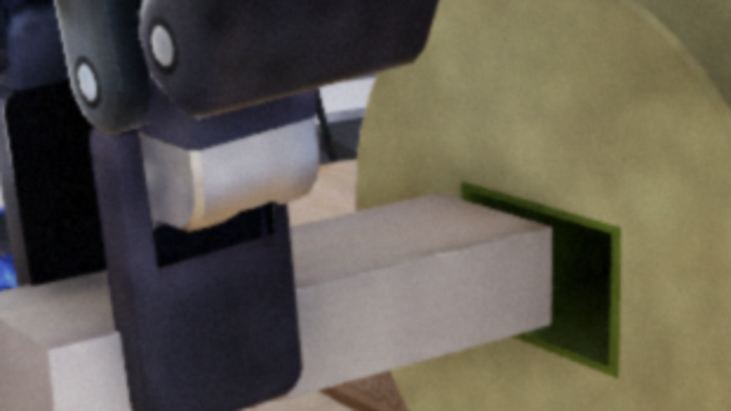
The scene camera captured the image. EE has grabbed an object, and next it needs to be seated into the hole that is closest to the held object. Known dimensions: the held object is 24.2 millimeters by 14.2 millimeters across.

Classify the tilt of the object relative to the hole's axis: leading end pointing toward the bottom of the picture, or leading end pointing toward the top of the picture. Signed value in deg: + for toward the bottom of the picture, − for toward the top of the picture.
0.6
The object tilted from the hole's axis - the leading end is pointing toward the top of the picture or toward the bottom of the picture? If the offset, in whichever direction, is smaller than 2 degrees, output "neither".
neither
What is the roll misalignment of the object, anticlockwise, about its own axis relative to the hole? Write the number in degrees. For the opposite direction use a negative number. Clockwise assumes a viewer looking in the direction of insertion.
0.1
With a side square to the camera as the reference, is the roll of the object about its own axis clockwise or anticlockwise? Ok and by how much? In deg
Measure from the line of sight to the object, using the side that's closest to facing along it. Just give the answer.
Clockwise, 22.3 degrees
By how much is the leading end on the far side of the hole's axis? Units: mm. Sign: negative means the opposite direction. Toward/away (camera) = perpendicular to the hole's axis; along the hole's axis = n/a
4.2
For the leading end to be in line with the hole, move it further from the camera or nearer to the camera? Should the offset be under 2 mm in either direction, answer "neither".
Nearer
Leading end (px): (494, 256)
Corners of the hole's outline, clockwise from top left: (469, 191), (611, 233), (609, 367), (471, 312)
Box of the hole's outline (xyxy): [469, 191, 611, 367]
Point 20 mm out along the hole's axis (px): (424, 306)
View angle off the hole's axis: 50.8 degrees
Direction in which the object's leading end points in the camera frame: [0.86, -0.20, 0.46]
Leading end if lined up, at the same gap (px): (520, 280)
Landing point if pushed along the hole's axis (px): (510, 252)
